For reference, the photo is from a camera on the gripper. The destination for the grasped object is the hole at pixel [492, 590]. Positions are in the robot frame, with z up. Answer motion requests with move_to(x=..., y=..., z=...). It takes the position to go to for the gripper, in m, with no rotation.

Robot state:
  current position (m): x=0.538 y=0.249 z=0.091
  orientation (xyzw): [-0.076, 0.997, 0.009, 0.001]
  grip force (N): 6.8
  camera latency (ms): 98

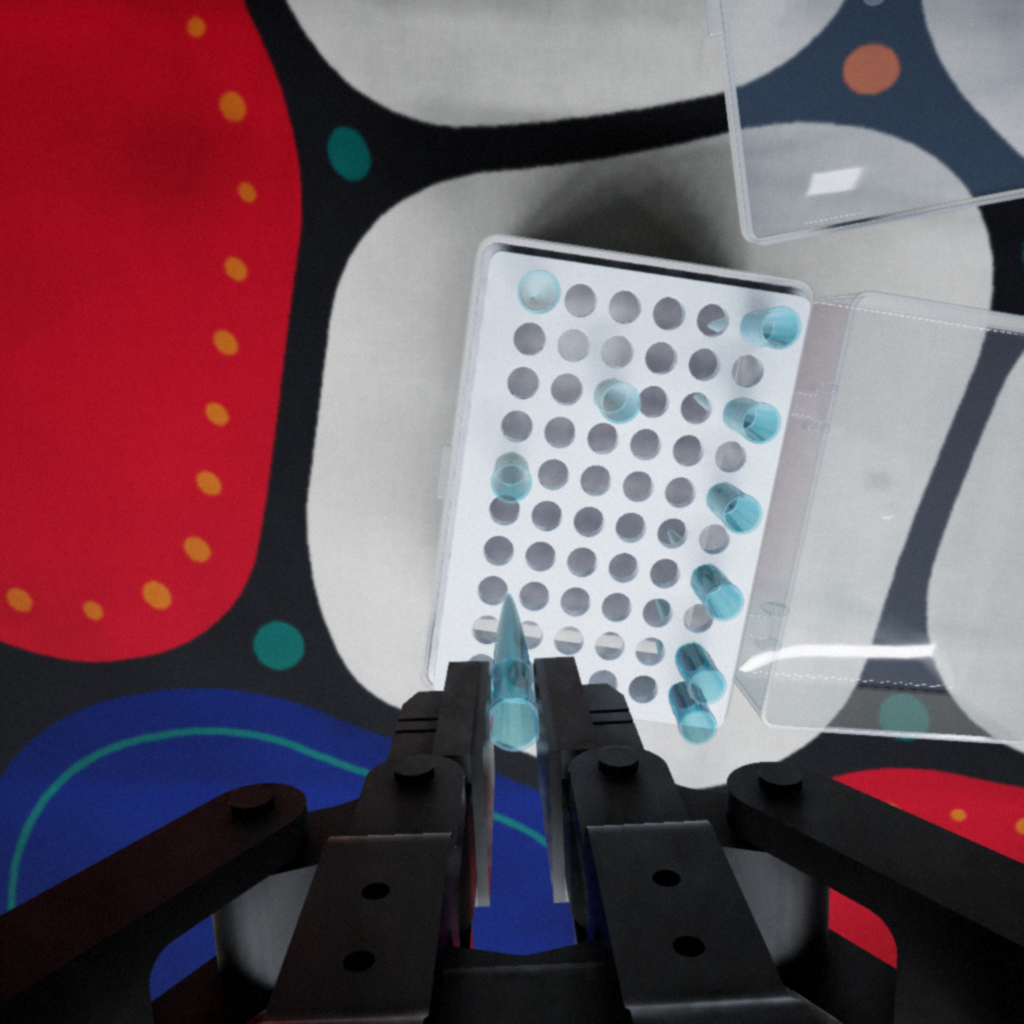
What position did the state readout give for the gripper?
x=0.538 y=0.249 z=0.091
